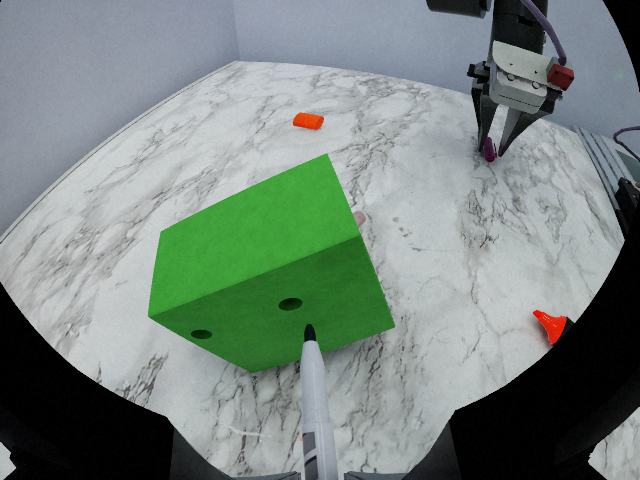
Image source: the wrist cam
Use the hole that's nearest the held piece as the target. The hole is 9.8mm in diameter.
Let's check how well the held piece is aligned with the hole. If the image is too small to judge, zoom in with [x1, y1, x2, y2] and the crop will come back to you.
[230, 260, 370, 400]
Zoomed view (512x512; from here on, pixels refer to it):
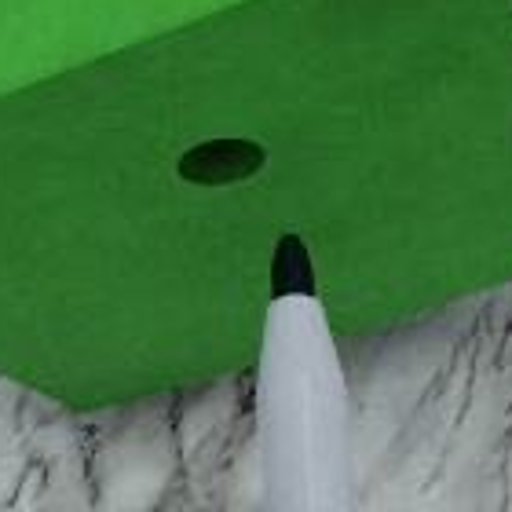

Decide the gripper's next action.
Swing the held piece's back end 7 degrees right and 4 degrees away from the camera, pivoting on its leading end. Move the held piece 5.7 mm left and 1.7 mm towards the camera. Then guide it straight in.
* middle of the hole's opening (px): (221, 162)
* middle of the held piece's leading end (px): (289, 233)
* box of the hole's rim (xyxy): [177, 138, 264, 185]
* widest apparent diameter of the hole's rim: 89 px
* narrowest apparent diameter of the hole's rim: 45 px
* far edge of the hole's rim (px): (226, 183)
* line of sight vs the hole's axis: 60 degrees
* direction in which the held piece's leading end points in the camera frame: [-0.08, -0.69, 0.71]
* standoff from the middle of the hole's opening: 9.2 mm
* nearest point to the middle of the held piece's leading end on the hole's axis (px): (234, 236)
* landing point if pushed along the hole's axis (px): (273, 160)
